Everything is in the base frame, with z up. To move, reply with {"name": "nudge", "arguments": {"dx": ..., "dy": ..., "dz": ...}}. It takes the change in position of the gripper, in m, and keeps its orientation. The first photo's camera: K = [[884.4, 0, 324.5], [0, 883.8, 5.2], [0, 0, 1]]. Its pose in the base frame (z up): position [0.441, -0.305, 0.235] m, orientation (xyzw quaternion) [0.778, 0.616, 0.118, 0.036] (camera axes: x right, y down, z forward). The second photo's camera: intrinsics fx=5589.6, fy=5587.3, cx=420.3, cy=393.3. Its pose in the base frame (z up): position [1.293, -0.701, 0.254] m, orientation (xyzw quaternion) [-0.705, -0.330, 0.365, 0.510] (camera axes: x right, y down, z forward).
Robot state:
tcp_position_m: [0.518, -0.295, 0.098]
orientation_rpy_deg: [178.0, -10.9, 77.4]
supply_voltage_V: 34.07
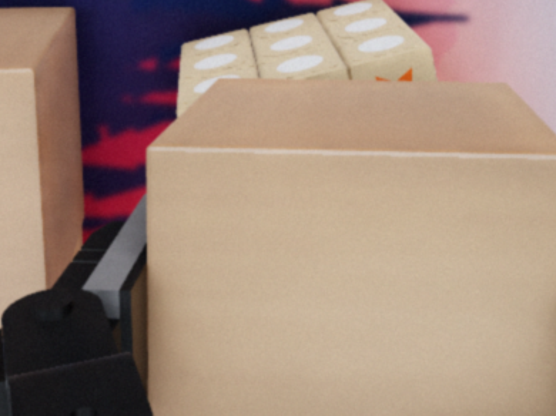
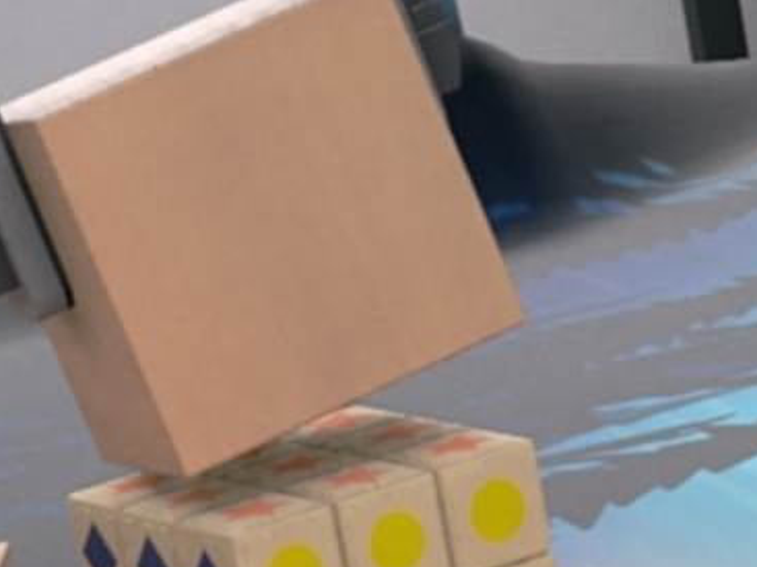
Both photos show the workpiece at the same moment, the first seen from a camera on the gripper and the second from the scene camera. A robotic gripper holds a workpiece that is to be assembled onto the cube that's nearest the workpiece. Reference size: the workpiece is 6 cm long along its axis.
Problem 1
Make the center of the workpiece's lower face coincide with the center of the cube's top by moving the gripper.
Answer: {"name": "nudge", "arguments": {"dx": -0.002, "dy": -0.004, "dz": -0.011}}
